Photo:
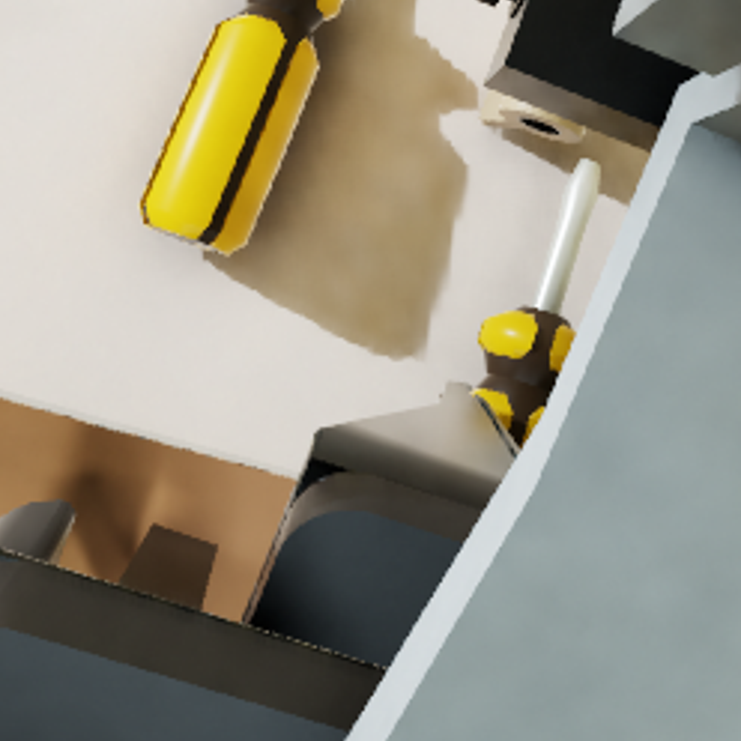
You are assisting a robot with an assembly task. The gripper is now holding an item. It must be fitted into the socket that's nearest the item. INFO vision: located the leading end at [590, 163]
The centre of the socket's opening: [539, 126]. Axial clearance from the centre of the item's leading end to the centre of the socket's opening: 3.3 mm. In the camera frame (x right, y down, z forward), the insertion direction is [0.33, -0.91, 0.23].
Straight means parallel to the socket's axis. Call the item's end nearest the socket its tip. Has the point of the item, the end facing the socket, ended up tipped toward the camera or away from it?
Away from it
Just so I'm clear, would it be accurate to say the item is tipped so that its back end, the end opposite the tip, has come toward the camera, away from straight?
Yes
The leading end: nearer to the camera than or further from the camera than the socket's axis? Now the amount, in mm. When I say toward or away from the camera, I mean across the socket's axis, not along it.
Unclear from this view: somewhere between 6.0 mm nearer and 4.0 mm further. A closer look or another angle would help.
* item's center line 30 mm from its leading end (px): [534, 349]
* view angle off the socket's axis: 78°
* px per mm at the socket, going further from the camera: 1.3
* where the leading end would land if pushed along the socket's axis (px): [596, 143]
